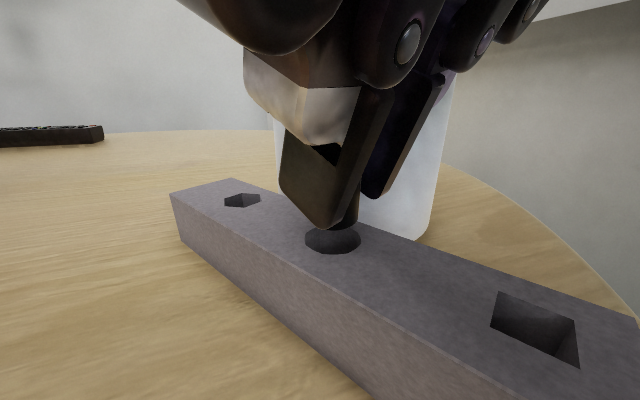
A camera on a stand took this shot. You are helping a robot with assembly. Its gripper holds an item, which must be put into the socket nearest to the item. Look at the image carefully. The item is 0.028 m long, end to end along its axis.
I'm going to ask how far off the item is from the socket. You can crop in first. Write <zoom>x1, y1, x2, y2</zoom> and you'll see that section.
<zoom>270, 180, 370, 280</zoom>
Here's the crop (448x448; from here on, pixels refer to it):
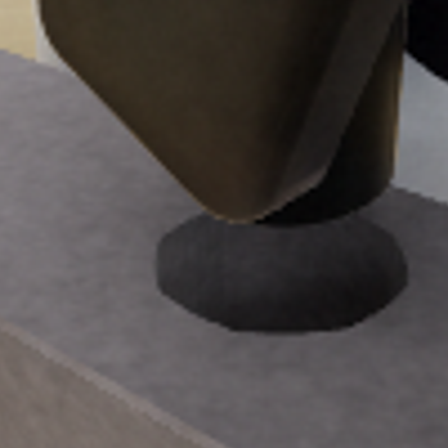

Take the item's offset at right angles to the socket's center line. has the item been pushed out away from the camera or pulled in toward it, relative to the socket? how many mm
pushed out away from the camera, 4.6 mm

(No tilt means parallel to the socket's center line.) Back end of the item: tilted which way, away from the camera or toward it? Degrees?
Toward the camera, 5.7°

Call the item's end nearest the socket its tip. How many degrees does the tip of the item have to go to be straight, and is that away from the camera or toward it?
5.7°, toward the camera

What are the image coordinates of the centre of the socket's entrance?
(279, 260)

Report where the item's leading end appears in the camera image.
(290, 168)

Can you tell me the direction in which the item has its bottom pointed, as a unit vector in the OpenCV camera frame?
[0.08, 0.88, 0.47]

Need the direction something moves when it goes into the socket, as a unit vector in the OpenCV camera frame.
[0.00, 0.92, 0.38]

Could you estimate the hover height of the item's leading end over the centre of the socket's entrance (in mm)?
5.1

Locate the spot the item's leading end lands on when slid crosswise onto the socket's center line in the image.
(281, 197)

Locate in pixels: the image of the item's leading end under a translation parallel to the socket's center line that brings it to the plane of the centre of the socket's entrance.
(288, 228)
